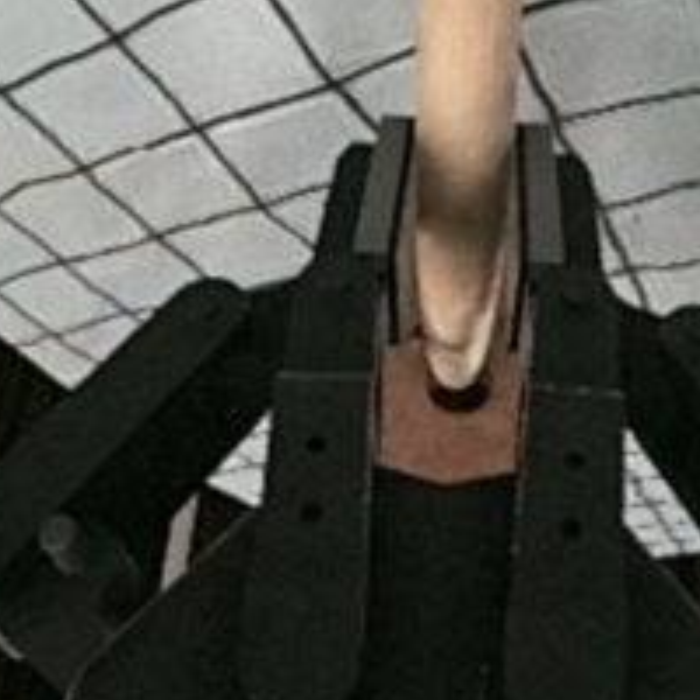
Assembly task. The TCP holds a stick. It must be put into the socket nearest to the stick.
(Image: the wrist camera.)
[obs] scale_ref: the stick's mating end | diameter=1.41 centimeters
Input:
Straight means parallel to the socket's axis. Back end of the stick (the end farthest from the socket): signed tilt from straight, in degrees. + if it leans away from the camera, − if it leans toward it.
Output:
4°
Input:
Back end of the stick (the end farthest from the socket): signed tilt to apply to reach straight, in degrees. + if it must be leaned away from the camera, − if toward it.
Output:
-4°
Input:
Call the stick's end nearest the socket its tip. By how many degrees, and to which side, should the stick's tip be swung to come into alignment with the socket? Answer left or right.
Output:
2 degrees, right
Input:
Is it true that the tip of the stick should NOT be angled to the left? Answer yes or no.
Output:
yes
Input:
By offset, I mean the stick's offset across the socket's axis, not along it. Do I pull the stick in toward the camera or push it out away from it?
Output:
Pull it in toward the camera, 2.3 mm.
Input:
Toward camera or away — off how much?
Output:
2.3 mm away from the camera.
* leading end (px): (456, 370)
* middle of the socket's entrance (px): (459, 383)
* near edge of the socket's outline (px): (459, 414)
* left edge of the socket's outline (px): (424, 383)
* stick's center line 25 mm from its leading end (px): (458, 310)
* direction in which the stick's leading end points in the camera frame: [-0.02, 0.59, 0.80]
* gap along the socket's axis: 2.4 mm
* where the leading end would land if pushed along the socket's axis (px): (456, 374)
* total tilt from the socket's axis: 4°
